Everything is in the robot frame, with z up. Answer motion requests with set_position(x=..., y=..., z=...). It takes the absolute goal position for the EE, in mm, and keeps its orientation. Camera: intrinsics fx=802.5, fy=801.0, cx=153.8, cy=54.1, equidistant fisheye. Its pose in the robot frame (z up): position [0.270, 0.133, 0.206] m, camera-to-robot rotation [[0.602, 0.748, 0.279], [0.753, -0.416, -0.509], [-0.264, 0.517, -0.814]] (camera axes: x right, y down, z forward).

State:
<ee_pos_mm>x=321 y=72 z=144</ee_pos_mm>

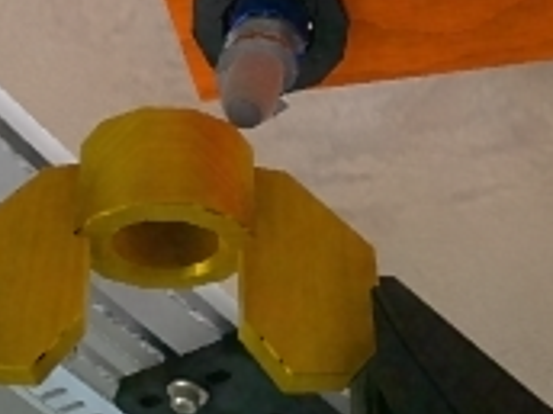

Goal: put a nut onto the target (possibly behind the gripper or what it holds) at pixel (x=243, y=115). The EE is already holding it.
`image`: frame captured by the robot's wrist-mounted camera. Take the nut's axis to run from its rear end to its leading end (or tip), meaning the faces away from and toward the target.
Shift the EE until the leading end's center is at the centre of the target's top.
set_position(x=326, y=79, z=133)
